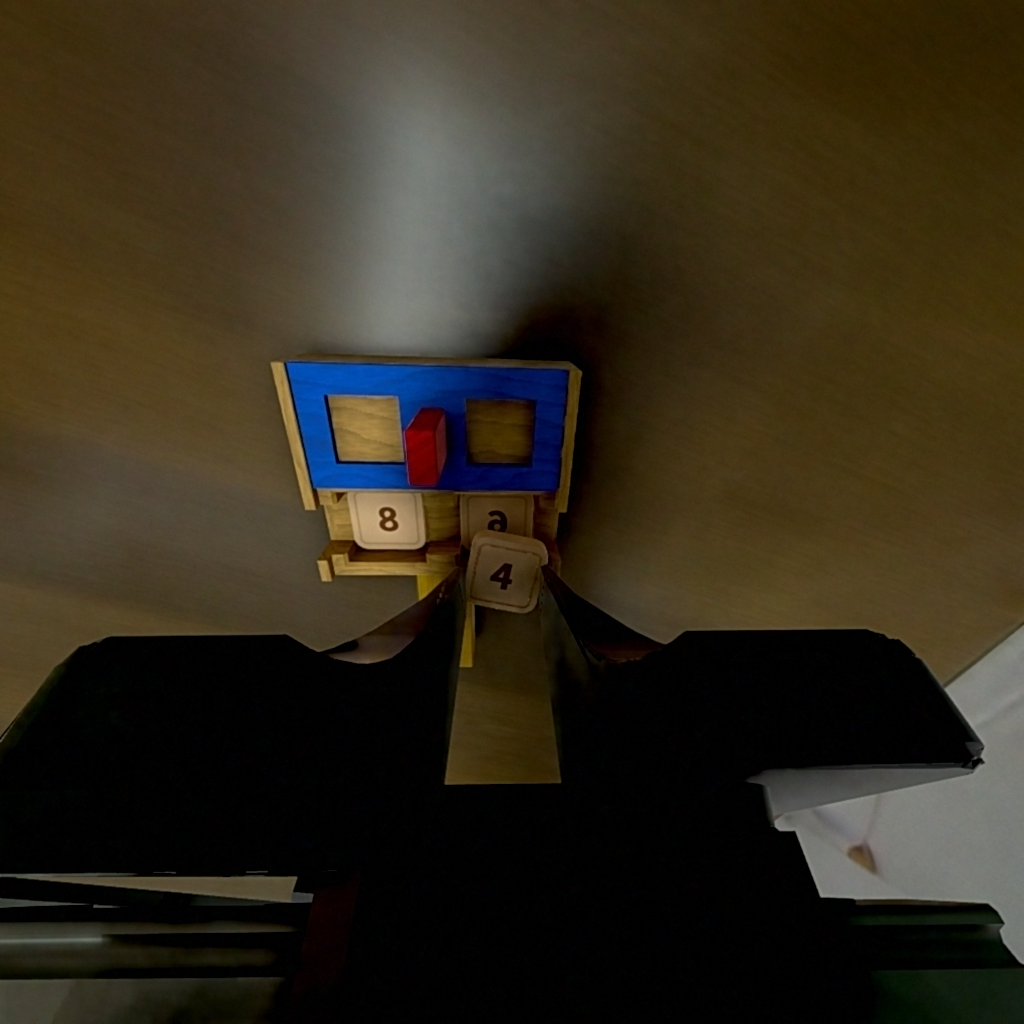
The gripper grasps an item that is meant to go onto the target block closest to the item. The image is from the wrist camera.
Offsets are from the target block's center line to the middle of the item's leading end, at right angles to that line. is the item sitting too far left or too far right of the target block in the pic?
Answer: too far right
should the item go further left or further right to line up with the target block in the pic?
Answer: further left
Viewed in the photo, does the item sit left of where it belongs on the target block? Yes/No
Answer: No
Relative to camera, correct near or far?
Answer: Near
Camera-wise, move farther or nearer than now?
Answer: Nearer
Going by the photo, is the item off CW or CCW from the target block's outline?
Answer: It's off 11° CW.
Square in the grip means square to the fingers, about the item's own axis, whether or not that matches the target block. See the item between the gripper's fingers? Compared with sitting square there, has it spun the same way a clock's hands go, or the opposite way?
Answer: It has spun the same way as a clock's hands, by 13°.
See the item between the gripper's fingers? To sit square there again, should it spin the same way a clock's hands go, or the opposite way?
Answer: It should spin the opposite way to a clock's hands, by 13°.
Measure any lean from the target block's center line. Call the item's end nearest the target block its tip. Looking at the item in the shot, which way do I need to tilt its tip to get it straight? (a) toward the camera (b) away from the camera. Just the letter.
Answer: a
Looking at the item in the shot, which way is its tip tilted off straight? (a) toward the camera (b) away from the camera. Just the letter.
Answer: b
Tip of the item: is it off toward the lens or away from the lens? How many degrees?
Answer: Away from the lens, 10°
